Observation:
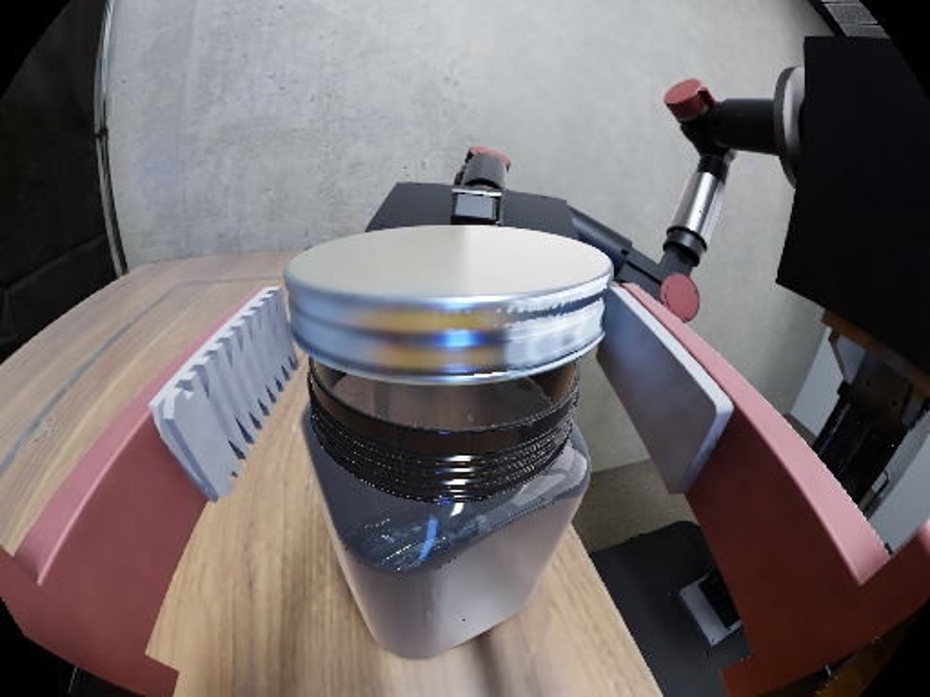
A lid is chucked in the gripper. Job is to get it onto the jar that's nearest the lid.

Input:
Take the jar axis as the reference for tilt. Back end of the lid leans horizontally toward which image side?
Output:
Left

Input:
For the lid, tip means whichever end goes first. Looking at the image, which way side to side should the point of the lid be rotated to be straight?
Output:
Left

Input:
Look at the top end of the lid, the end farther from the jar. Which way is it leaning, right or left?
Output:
Left
